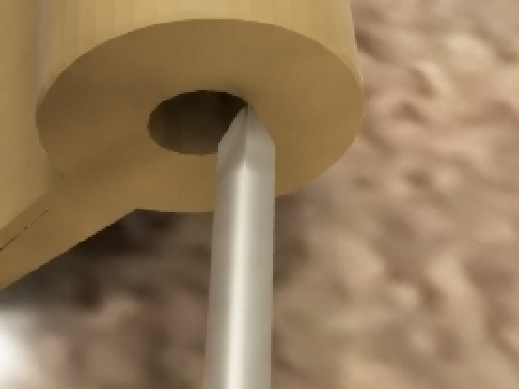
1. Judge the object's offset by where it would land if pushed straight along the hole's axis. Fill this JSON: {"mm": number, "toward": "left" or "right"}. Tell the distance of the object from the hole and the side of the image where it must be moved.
{"mm": 4.4, "toward": "left"}

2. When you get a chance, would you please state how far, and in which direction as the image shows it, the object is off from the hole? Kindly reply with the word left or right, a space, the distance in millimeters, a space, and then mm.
right 4.4 mm

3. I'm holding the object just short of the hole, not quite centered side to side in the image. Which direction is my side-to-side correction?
Leftward.

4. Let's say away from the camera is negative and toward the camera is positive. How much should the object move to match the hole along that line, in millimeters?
-3.6 mm

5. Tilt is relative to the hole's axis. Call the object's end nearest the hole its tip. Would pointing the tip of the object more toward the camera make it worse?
No

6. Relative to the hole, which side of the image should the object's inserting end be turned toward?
Left
